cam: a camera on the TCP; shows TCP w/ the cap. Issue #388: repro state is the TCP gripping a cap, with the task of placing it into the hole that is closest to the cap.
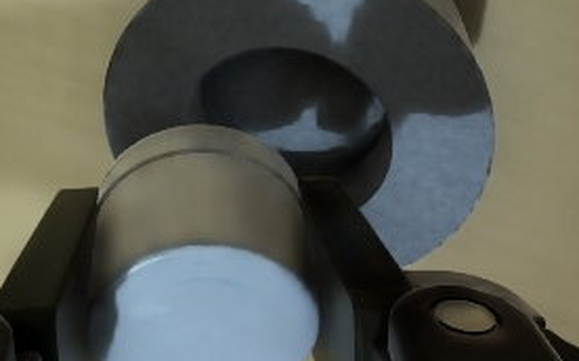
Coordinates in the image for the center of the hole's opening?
[281, 143]

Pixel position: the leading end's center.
[199, 210]

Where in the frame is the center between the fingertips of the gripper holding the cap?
[200, 241]

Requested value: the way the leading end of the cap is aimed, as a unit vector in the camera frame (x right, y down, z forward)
[-0.02, -0.43, 0.90]

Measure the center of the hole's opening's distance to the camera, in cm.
10.1 cm

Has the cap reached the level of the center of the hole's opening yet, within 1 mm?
no

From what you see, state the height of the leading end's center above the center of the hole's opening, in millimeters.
13.2 mm

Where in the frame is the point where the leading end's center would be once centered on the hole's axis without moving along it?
[270, 191]

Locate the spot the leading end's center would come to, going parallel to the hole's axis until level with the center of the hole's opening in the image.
[217, 163]

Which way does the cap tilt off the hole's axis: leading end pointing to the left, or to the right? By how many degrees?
left, 15°

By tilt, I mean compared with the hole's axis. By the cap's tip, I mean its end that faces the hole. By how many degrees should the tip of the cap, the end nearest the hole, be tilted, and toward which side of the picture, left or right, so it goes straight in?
15° to the right

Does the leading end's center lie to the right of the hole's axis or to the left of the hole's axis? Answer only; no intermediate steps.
left

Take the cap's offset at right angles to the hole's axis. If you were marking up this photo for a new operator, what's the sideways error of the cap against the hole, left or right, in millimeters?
Left, 9.6 mm

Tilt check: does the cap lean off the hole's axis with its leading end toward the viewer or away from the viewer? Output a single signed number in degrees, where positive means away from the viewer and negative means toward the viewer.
4

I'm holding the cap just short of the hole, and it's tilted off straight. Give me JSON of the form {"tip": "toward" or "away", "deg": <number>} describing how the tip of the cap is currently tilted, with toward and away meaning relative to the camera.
{"tip": "away", "deg": 4}

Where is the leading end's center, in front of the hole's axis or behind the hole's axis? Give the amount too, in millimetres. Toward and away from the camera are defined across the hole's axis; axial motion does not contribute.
behind, 8.3 mm
